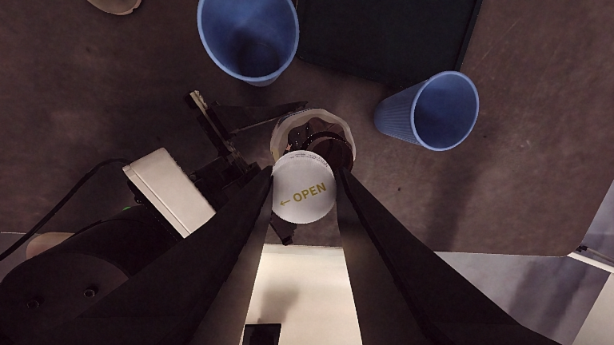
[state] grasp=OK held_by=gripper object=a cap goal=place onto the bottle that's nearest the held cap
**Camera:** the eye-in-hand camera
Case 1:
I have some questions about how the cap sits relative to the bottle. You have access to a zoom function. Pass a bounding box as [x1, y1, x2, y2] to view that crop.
[210, 50, 400, 240]
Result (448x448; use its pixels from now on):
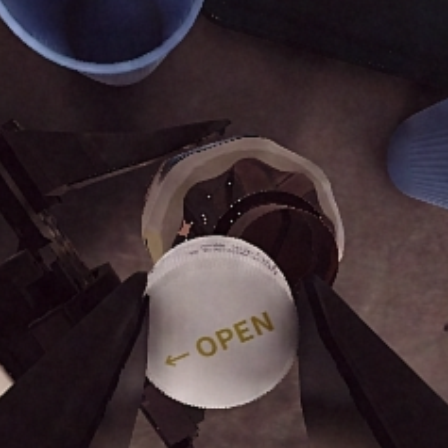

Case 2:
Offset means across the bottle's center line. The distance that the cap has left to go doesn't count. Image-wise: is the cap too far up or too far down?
Too far down

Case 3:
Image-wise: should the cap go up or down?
Up

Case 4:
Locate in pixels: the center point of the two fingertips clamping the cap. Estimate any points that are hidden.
[217, 301]

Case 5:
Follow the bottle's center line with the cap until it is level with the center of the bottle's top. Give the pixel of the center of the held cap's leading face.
[211, 298]

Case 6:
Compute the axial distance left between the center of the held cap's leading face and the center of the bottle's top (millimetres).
6.0

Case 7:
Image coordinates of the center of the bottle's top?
[286, 264]

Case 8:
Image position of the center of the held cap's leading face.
[215, 306]

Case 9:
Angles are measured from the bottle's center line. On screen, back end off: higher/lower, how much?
Lower, 7°

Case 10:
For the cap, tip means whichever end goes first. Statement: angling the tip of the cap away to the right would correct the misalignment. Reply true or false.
false

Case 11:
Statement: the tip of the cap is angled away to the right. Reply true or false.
true

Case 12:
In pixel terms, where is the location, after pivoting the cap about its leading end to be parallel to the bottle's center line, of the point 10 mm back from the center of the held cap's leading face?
[223, 320]

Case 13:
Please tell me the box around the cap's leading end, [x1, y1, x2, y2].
[142, 235, 288, 369]

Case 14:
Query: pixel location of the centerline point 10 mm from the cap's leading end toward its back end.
[216, 327]

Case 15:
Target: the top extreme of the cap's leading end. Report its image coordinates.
[215, 235]

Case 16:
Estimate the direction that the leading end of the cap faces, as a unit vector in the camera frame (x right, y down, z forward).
[-0.03, -0.36, 0.93]
